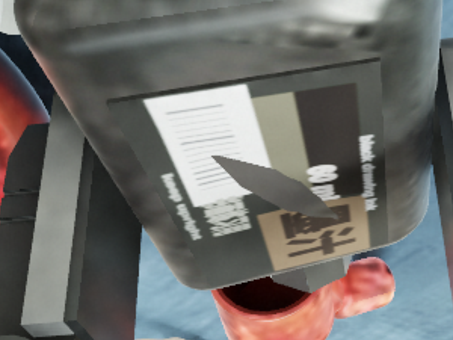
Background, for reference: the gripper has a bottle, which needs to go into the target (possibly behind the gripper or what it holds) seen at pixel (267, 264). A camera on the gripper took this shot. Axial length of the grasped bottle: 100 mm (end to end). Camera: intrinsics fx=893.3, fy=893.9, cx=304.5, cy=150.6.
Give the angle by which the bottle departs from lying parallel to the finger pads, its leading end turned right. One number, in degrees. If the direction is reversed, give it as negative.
-1

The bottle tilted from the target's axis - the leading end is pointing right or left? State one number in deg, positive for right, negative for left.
+2

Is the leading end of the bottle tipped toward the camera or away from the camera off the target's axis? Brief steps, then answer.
If it were straight, the bottle would be seen about 32° from end-on
It's seen about 22° from end-on
Its back end leans 32 - 22 = 10° toward the camera, so its leading end points away from the camera
Final answer: Away

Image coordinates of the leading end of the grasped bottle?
[307, 245]

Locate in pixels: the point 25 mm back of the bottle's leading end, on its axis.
[294, 193]

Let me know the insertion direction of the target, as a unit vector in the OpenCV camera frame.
[0.10, 0.61, 0.79]

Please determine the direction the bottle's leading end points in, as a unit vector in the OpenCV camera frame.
[0.10, 0.46, 0.88]

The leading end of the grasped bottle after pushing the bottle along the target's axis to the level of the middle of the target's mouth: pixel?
[310, 258]

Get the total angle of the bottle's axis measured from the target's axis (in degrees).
10
